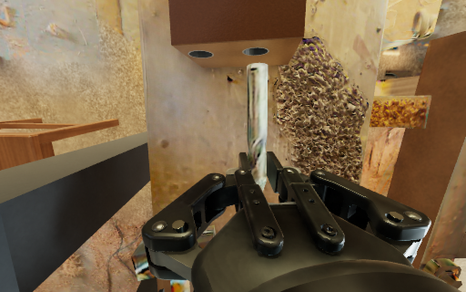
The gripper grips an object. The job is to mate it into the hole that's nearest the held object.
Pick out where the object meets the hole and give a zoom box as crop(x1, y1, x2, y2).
crop(220, 30, 340, 150)
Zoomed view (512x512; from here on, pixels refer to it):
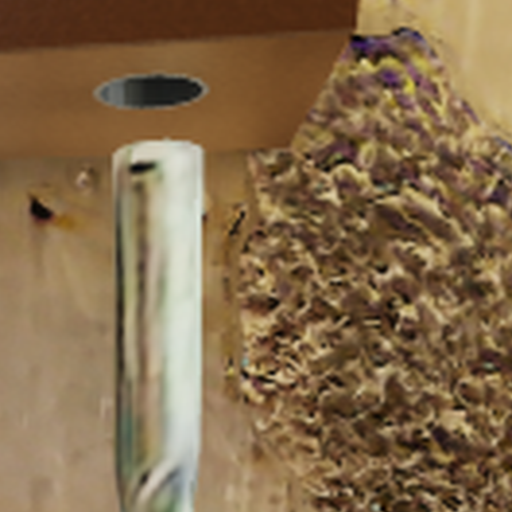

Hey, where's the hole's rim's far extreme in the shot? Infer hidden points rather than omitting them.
[150, 107]

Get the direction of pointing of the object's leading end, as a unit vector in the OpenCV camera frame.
[-0.01, -0.99, -0.12]

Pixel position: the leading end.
[157, 154]

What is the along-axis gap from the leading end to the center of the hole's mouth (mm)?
11.3 mm

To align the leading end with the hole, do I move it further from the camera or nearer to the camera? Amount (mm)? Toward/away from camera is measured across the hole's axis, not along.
Can't tell exactly from this view: probably between 5.0 mm nearer and 6.0 mm further. I'd look again from closer, or from another side.

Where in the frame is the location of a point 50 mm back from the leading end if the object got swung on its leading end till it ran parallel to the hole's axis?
[152, 406]

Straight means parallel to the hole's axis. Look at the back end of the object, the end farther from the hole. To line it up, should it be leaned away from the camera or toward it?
Away

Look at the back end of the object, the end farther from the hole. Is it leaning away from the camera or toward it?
Toward it

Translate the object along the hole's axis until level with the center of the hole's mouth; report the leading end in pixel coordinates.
[159, 93]

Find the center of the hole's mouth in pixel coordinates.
[150, 92]

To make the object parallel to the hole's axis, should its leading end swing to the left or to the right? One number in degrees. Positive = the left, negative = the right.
-1

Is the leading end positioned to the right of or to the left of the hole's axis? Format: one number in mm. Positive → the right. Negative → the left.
1.7

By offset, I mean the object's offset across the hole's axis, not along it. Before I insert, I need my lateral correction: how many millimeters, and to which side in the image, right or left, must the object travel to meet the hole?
1.7 mm, left

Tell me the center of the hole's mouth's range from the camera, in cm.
17.5 cm

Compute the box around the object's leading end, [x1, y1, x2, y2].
[113, 139, 202, 167]
